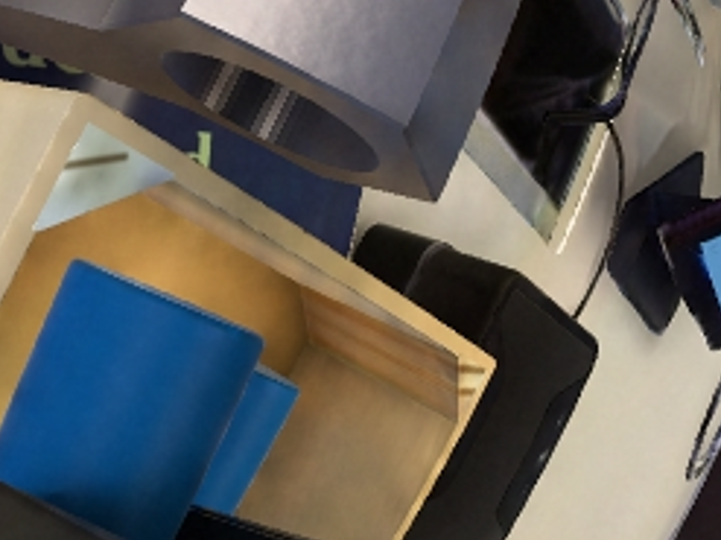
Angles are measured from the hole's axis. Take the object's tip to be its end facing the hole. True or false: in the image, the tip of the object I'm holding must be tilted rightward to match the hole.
True
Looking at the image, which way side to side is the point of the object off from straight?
Left
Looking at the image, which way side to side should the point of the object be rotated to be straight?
Right
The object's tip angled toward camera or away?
away
